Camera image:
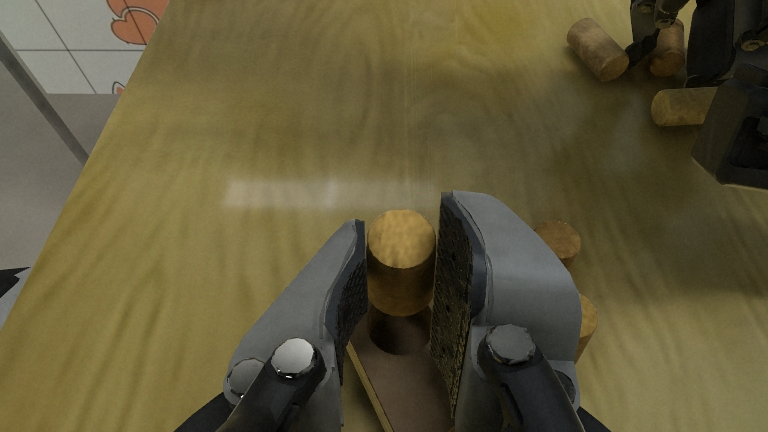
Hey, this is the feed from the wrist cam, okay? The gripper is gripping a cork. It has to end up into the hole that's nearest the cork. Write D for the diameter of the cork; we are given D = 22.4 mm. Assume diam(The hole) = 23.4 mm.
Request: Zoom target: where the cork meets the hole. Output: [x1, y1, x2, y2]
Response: [300, 170, 550, 420]
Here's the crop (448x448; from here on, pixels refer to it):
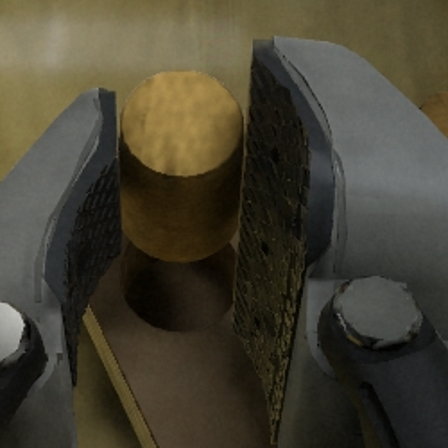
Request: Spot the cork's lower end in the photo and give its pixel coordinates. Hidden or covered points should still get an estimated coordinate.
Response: (179, 201)
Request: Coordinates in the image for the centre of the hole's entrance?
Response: (179, 272)
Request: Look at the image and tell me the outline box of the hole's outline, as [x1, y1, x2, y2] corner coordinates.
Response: [118, 217, 240, 332]
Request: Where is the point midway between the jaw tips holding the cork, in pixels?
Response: (181, 102)
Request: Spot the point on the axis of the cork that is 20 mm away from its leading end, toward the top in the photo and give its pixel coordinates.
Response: (181, 151)
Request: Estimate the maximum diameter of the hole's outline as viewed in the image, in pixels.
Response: 123 px
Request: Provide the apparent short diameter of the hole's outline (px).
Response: 114 px
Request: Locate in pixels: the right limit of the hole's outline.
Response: (241, 273)
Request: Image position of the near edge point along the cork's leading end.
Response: (178, 264)
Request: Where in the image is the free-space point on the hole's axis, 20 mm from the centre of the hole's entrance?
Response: (180, 224)
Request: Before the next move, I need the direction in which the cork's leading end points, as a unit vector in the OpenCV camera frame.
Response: [0.02, 0.50, 0.86]
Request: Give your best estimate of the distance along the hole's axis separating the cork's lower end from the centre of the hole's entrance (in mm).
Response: 21.6 mm
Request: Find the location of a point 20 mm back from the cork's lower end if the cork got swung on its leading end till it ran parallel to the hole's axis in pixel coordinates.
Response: (180, 139)
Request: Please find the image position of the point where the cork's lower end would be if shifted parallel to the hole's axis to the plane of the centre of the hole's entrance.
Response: (179, 254)
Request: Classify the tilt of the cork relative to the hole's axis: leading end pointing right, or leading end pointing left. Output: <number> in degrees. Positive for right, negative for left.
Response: 0
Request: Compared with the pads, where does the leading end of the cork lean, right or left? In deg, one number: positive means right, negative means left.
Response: -1
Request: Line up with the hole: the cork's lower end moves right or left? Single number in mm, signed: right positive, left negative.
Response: 0.2
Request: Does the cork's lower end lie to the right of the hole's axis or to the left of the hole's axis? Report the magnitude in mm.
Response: Left, 0.2 mm
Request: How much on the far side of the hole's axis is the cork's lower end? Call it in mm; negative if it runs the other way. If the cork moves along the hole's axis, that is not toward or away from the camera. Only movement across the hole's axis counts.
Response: 3.7
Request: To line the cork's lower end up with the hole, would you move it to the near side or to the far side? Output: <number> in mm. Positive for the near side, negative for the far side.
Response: 3.7
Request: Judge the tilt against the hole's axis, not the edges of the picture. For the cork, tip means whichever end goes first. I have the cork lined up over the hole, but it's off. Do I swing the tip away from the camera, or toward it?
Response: Toward the camera.
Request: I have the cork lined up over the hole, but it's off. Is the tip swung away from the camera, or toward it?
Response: Away from the camera.
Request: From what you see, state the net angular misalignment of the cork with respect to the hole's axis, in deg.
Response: 6°
